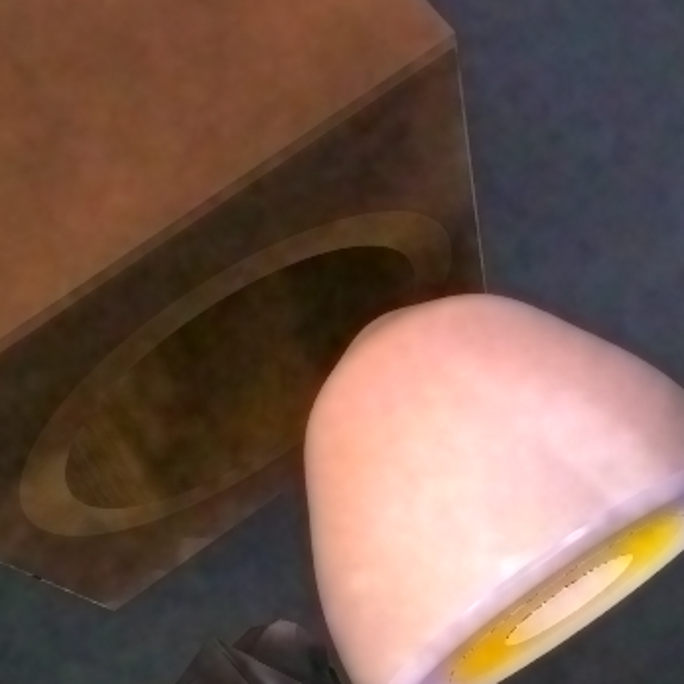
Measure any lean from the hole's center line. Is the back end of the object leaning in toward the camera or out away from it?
toward
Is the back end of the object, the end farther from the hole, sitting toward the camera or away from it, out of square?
Toward the camera
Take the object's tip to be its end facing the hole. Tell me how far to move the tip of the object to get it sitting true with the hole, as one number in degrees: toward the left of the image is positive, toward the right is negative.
2°
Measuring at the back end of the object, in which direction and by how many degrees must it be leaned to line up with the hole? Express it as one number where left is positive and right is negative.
-2°
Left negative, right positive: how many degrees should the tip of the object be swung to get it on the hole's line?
-2°
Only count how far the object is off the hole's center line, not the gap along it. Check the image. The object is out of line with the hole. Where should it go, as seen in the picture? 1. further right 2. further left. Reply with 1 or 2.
2
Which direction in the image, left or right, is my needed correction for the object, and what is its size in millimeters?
Left, 13.5 mm
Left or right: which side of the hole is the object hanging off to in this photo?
right
